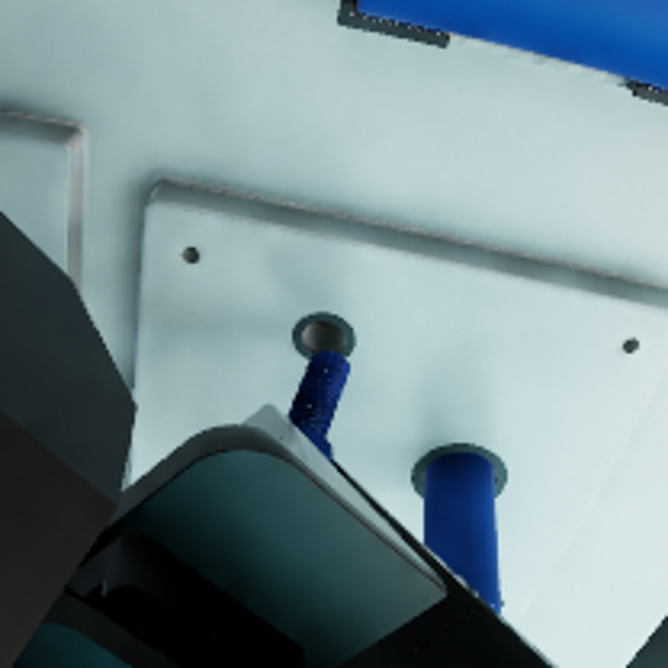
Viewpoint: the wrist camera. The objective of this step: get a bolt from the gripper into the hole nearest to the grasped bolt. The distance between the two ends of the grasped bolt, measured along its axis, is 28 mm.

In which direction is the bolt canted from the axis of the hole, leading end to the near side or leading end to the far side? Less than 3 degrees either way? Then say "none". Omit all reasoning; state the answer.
Near side

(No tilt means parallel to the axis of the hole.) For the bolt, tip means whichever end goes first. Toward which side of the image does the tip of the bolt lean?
Right

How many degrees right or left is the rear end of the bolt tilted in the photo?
9° left.

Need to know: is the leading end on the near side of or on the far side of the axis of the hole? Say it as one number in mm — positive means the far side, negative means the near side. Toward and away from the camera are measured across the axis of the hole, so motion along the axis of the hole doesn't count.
-1.1
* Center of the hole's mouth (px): (323, 339)
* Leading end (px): (330, 364)
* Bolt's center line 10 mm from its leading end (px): (315, 402)
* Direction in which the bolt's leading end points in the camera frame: [0.26, -0.65, 0.72]
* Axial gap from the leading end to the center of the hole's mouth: 9.2 mm
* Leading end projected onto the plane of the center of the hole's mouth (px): (334, 336)
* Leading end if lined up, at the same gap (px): (319, 367)
